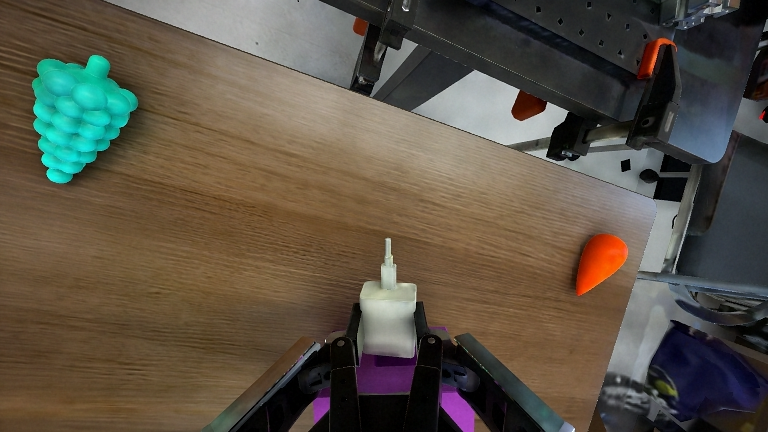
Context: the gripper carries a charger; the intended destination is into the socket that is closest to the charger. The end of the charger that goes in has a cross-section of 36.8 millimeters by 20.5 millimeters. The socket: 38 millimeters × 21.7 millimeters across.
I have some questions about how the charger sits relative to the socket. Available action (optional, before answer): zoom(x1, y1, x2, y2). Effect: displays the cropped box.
zoom(240, 170, 480, 410)
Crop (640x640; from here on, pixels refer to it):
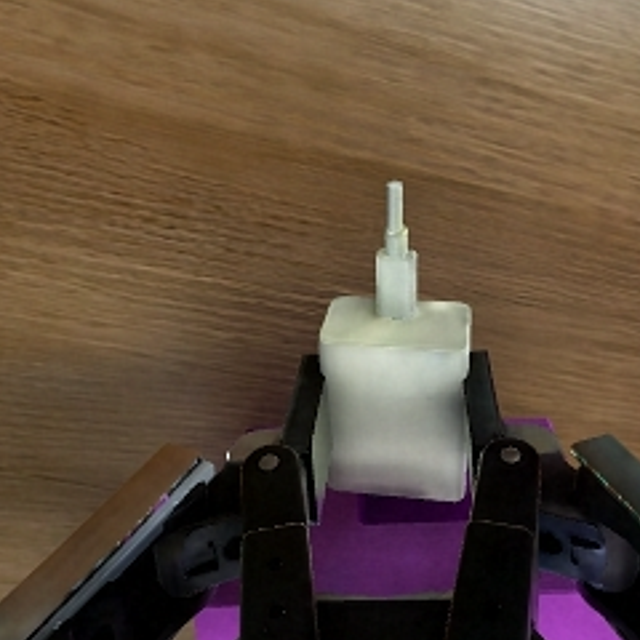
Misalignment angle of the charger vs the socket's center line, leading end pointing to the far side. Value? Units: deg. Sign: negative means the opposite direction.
13
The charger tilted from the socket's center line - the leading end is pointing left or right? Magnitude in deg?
0 degrees
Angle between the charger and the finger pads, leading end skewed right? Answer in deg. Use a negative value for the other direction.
-1
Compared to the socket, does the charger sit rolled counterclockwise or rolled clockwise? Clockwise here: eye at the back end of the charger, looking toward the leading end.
Clockwise
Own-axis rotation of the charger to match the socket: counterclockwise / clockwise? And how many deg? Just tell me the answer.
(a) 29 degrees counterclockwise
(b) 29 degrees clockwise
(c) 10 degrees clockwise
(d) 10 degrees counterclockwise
d
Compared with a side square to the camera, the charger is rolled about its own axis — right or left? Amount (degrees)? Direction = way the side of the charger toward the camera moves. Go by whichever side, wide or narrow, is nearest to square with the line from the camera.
Left, 8 degrees
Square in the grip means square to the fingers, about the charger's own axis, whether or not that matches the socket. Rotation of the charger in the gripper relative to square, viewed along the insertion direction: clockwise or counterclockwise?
Clockwise
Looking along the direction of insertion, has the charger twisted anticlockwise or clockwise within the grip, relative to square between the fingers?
clockwise
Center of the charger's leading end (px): (399, 492)
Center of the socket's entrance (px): (424, 497)
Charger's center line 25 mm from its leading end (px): (397, 420)
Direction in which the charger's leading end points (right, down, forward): [0.02, 0.93, 0.36]
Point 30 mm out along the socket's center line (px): (422, 396)
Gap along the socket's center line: 2.7 mm
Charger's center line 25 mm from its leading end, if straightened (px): (397, 407)
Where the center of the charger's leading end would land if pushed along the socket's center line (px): (399, 501)
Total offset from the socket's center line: 7.1 mm
